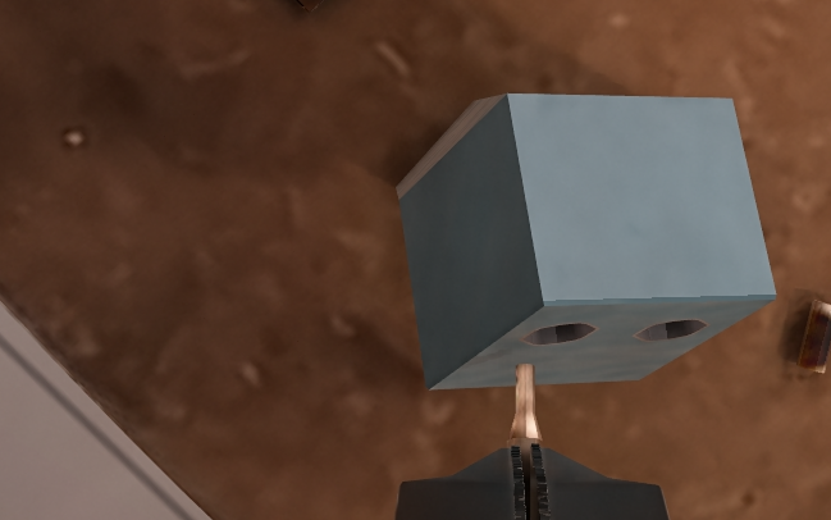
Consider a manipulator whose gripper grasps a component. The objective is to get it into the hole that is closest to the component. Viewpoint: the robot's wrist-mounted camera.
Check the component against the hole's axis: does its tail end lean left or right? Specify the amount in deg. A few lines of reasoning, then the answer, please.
Leading end at (525, 366)
10 mm back along its center line: (525, 445)
If it were straight, that would be at (538, 444)
The difference has a component of 13.2 px left
At about 8.03 px/mm, that's 13.2 / 8.03 = 1.6 mm
Its tail end leans asin(1.6 / 10) = 9° that way, so its leading end points right
Answer: left, 9°

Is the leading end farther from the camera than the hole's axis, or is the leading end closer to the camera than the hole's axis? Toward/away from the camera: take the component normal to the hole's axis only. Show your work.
Leading end at (525, 366), hole at (559, 334)
Gap along the axis ≈ 2.7 mm
Pushed straight in, it lands at (521, 345)
Its miss has a component of 4.9 px farther from the camera
Scale that way ≈ 1.95 px/mm
Offset = 4.9 / 1.95 = 2.5 mm
Answer: farther

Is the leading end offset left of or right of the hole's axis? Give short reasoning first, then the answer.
Leading end at (525, 366), hole at (559, 334)
Gap along the axis ≈ 2.7 mm
Pushed straight in, it lands at (521, 345)
Its miss has a component of 38.9 px left
Scale that way ≈ 7.9 px/mm
Offset = 38.9 / 7.9 = 4.9 mm
Answer: left
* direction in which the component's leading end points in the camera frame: [0.02, -0.91, 0.41]
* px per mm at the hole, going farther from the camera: 2.0
